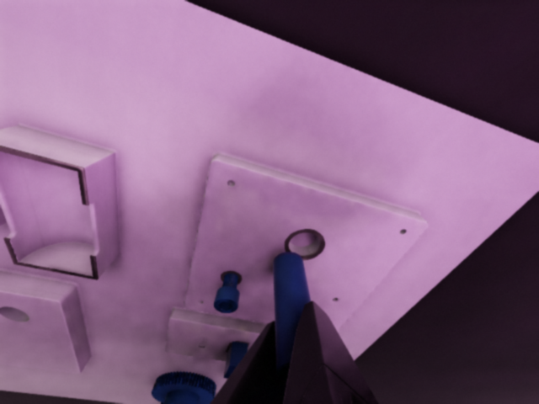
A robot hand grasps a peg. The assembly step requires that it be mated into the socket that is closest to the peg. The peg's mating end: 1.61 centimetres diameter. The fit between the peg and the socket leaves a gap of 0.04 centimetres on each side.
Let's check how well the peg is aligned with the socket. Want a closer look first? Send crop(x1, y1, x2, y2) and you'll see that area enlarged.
crop(220, 170, 380, 330)
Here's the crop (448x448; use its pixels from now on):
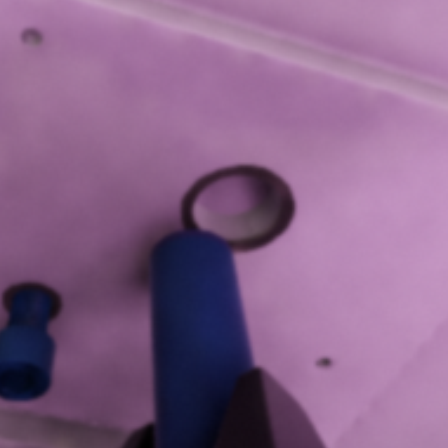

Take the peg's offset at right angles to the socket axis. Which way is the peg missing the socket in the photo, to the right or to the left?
It's missing it to the left.

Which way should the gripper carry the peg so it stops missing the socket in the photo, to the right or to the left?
It should carry it to the right.

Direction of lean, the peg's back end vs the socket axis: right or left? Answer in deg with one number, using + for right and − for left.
+1

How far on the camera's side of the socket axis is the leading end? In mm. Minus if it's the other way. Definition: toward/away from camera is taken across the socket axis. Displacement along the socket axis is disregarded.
-5.4

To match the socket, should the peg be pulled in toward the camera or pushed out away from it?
Pulled in
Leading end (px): (190, 258)
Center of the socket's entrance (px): (237, 210)
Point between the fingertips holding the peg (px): (219, 408)
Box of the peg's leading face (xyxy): [148, 227, 233, 287]
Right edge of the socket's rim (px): (282, 204)
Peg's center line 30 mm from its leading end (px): (207, 412)
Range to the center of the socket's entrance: 11.9 cm
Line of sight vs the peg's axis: 47 degrees
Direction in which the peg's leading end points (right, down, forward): [-0.01, -0.51, 0.86]

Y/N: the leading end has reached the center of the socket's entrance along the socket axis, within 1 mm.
No
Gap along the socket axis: 5.5 mm
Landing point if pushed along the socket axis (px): (188, 237)
